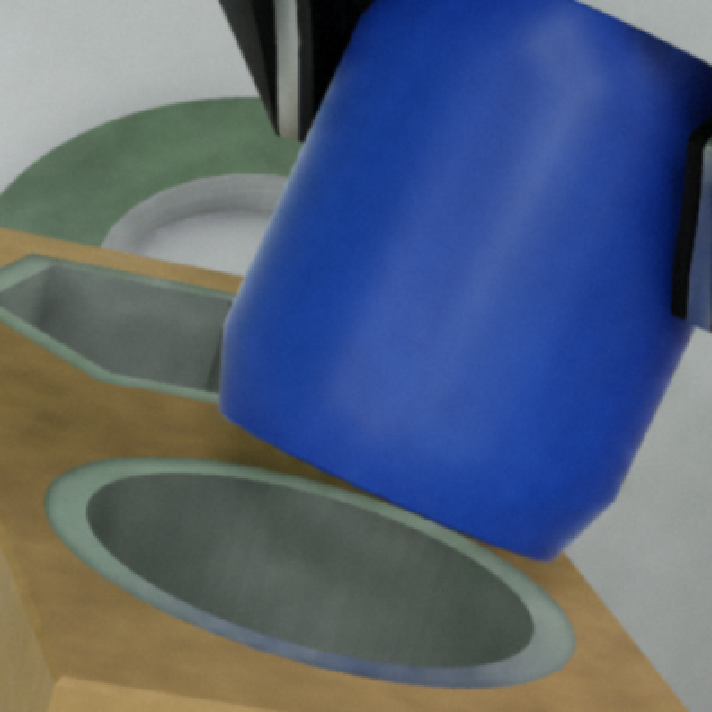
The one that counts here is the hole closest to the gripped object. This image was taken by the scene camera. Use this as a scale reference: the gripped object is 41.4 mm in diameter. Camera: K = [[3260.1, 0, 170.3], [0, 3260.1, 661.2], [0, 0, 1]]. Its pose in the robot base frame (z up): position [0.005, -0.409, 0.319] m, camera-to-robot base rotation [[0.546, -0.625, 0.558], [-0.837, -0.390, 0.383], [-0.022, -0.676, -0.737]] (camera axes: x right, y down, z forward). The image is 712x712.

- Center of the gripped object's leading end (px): (384, 486)
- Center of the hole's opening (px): (311, 565)
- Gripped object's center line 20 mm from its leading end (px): (471, 297)
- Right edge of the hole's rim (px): (534, 631)
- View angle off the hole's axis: 71°
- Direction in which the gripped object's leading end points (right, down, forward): [-0.41, 0.90, 0.14]
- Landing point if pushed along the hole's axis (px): (361, 562)
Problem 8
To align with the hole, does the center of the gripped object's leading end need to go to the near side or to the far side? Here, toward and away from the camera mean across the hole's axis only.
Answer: Near side
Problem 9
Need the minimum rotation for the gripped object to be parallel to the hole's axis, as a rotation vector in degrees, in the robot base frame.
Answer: [-2, -15, 1]
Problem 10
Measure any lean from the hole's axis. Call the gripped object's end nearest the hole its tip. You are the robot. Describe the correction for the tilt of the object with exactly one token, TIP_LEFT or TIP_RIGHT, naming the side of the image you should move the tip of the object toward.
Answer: TIP_RIGHT
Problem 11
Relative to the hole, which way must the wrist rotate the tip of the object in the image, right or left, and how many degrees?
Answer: Right, 8 degrees
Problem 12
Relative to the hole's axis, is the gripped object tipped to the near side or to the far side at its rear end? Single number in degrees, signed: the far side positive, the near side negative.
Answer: 13
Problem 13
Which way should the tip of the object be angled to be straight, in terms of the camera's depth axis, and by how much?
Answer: Away from the camera, 13°
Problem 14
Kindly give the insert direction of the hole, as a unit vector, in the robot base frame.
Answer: [-0.50, 0.00, -0.87]
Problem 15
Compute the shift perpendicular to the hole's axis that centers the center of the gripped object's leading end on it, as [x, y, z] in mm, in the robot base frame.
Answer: [-5.6, 2.4, 3.2]
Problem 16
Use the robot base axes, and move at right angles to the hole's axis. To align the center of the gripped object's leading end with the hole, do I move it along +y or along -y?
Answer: +y
